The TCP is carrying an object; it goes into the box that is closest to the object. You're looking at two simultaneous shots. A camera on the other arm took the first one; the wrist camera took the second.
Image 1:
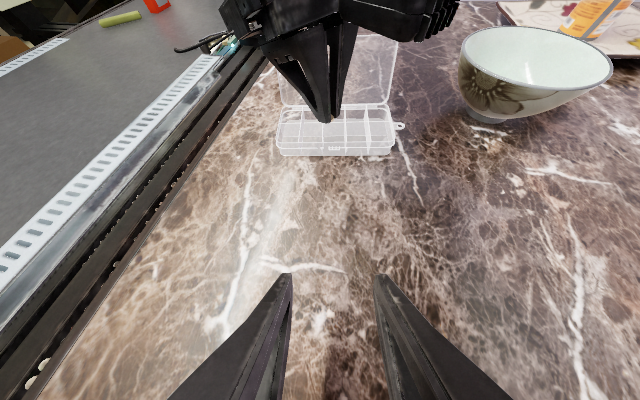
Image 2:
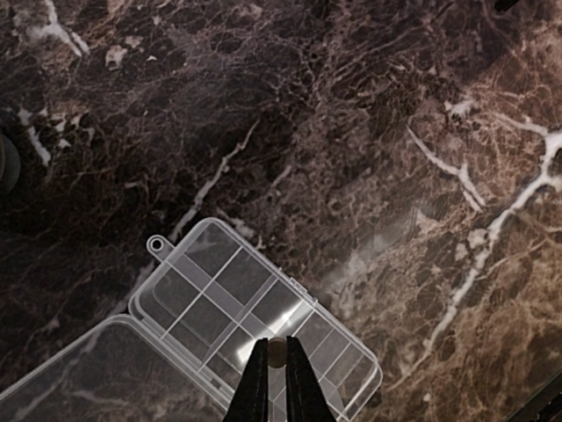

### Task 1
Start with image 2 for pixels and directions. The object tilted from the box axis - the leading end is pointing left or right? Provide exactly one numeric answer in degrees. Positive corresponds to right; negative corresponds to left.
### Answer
0

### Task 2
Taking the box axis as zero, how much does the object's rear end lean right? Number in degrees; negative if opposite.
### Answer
0

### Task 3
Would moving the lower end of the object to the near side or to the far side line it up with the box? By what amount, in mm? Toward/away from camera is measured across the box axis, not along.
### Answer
near side, 9.8 mm

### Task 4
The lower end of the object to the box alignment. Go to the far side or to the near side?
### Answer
near side

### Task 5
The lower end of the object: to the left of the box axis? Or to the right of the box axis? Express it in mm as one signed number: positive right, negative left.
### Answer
-0.2

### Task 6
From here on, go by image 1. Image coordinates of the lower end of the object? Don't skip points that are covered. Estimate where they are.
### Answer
(328, 120)

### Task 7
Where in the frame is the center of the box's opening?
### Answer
(334, 131)

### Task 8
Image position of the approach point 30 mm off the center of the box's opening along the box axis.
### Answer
(334, 106)

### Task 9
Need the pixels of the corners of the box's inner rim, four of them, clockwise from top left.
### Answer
(323, 122), (345, 122), (346, 141), (322, 142)

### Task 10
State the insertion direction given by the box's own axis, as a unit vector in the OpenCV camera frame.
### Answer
[0.05, 0.50, 0.87]

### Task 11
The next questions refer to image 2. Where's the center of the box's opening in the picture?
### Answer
(276, 317)

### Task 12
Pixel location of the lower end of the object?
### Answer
(276, 348)

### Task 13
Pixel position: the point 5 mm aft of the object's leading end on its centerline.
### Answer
(276, 355)

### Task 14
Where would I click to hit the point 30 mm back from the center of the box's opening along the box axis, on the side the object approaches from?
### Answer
(277, 359)

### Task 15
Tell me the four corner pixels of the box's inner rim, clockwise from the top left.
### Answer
(278, 278), (313, 309), (275, 355), (239, 324)

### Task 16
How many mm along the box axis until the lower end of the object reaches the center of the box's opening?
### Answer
9.0 mm

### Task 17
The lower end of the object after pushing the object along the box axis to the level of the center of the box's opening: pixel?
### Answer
(276, 336)

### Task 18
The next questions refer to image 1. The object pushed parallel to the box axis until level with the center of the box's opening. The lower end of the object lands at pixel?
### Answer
(328, 127)
